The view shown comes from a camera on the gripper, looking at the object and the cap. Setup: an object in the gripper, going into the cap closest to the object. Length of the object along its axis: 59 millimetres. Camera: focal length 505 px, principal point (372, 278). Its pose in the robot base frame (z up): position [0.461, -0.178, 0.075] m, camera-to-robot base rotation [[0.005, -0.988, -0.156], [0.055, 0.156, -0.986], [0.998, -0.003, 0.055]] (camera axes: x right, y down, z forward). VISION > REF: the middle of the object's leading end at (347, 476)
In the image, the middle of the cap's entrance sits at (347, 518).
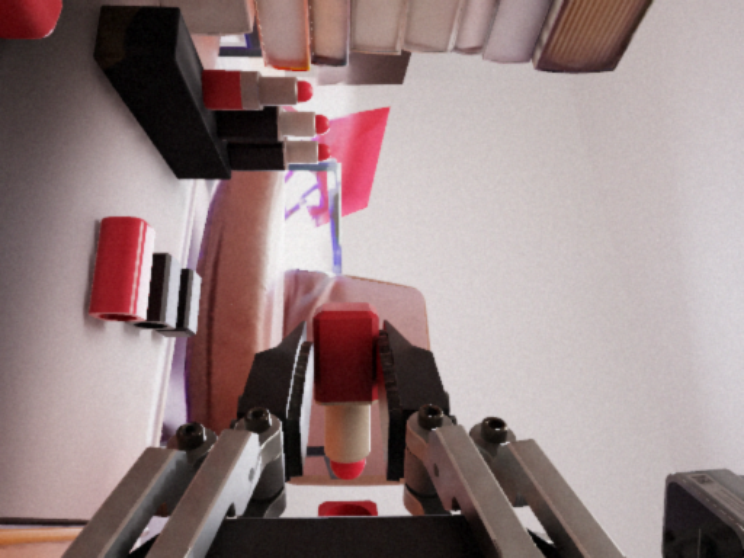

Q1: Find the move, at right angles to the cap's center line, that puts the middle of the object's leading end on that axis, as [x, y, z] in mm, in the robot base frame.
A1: [0.0, 4.4, -0.1]
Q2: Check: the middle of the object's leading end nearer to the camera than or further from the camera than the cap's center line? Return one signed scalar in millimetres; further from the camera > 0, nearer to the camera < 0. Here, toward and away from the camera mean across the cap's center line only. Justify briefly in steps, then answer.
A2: Leading end at (347, 476), cap at (347, 518)
Gap along the axis ≈ 12.7 mm
Pushed straight in, it lands at (347, 510)
Its miss has a component of 7.9 px further from the camera
Scale that way ≈ 1.8 px/mm
Offset = 7.9 / 1.8 = 4.4 mm
Answer: 4.4
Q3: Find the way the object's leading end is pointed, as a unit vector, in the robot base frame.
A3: [-1.00, 0.03, 0.01]
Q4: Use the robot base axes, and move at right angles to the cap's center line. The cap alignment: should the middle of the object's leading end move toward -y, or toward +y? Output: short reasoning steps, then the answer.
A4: Move to the right ≈ -0.1 mm, along [0.00, 0.01, 1.00]
Move further from the camera ≈ -4.4 mm, along [0.00, -1.00, 0.01]
y: -0.1 × 0.01 + -4.4 × -1.0 = 4.4 mm
Answer: +y
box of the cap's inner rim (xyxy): [323, 504, 372, 534]
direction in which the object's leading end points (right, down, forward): [0.00, 0.99, 0.13]
